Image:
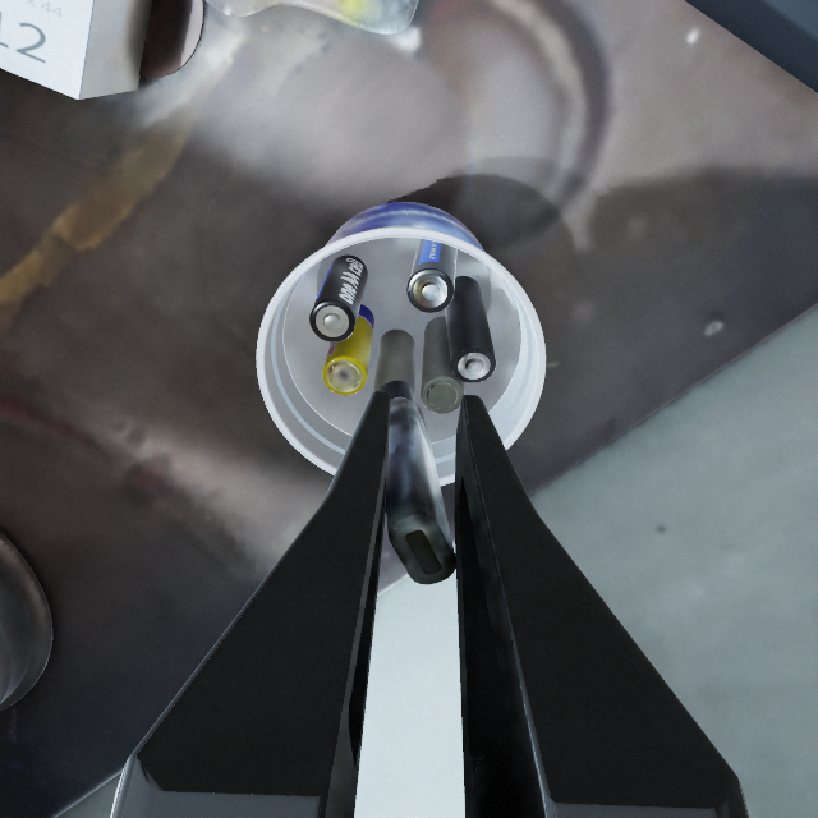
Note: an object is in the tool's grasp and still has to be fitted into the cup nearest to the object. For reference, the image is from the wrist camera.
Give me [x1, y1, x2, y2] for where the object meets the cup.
[230, 160, 690, 620]
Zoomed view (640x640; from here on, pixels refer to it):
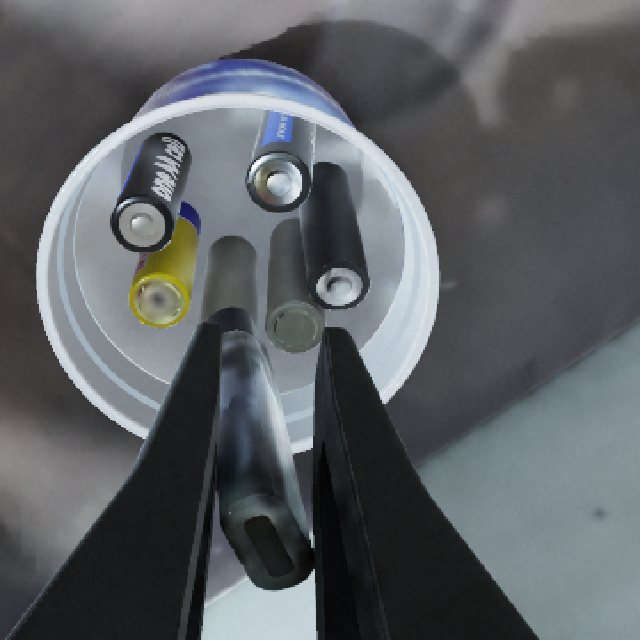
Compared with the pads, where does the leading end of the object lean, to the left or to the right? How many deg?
left, 5°
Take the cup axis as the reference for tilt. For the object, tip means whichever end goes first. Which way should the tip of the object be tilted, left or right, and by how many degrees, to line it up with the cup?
Right, 5 degrees
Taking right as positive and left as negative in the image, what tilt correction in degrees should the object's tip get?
5°
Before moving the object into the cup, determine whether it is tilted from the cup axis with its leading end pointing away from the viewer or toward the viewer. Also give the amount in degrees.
away, 1°
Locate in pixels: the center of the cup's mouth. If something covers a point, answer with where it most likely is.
(237, 297)
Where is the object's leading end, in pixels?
(237, 343)
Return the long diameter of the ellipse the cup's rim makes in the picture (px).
380 px
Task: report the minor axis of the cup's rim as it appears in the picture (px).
342 px
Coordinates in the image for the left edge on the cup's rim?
(48, 290)
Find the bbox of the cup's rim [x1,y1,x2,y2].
[47, 109, 427, 451]
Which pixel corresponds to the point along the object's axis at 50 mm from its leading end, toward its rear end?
(264, 513)
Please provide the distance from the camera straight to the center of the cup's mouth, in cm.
18.8 cm
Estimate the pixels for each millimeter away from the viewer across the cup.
4.4
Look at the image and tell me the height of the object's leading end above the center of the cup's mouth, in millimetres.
17.7 mm
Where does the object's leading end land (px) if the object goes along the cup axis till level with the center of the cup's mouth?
(239, 302)
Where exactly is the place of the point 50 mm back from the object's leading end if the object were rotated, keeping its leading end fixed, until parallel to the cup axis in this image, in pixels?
(232, 516)
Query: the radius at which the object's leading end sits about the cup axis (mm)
1.0 mm
